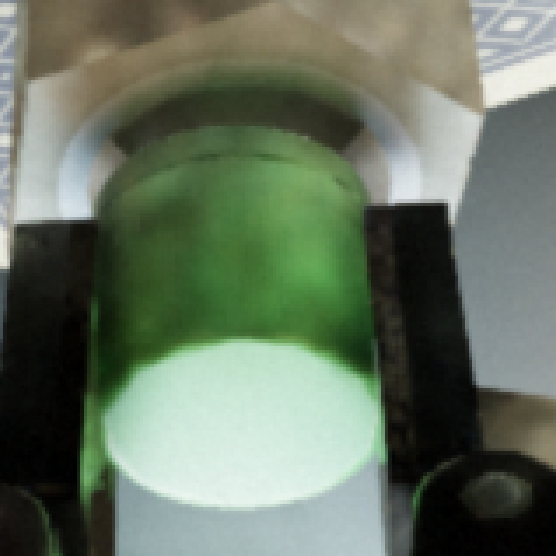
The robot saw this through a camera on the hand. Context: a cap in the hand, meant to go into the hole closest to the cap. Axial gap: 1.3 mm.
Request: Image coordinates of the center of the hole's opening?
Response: (239, 192)
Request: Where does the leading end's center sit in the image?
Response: (232, 222)
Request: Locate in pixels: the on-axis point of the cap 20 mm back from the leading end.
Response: (240, 401)
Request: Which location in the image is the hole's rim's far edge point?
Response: (244, 293)
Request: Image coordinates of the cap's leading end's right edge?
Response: (374, 216)
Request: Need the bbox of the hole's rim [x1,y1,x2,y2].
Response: [88, 81, 391, 293]
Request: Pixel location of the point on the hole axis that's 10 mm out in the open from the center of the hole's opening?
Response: (243, 275)
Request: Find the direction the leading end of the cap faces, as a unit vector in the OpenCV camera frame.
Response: [-0.02, -0.76, 0.65]
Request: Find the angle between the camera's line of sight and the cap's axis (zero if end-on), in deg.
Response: 48.2°
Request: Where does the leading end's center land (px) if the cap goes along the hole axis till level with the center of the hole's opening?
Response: (232, 211)
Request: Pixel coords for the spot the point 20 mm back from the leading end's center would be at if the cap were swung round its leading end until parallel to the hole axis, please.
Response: (240, 396)
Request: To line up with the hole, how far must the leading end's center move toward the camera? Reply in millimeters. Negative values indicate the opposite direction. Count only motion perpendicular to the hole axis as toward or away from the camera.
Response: 2.4
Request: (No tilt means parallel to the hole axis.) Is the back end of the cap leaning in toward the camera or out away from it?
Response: away
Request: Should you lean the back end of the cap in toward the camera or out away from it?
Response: toward
